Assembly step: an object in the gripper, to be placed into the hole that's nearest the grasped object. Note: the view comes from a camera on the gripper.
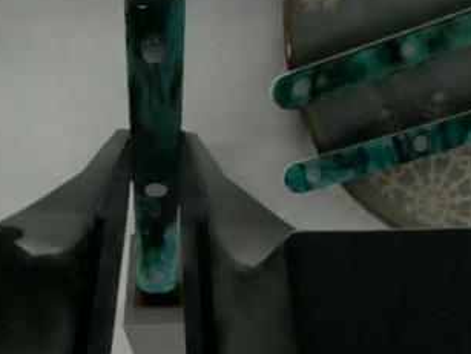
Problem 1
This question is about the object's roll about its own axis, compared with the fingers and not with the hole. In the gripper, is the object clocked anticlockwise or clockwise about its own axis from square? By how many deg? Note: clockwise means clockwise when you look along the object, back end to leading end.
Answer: 2° anticlockwise
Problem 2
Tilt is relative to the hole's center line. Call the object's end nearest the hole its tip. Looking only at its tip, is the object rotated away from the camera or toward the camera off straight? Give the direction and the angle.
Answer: Away from the camera, 5°
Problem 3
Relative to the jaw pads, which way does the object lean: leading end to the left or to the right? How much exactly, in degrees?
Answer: 1° right
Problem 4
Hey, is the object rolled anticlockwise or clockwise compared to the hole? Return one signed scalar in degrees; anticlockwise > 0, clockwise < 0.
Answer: 1
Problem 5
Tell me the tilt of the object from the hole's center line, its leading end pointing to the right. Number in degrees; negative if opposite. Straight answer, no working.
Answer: -6
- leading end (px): (156, 284)
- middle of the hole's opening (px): (159, 295)
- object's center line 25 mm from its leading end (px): (156, 247)
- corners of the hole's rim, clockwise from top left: (139, 285), (180, 283), (180, 305), (138, 306)
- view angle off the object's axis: 29°
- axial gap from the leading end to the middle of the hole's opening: 5 mm
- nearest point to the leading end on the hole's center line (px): (157, 287)
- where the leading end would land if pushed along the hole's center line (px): (158, 292)
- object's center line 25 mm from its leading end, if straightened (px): (147, 243)
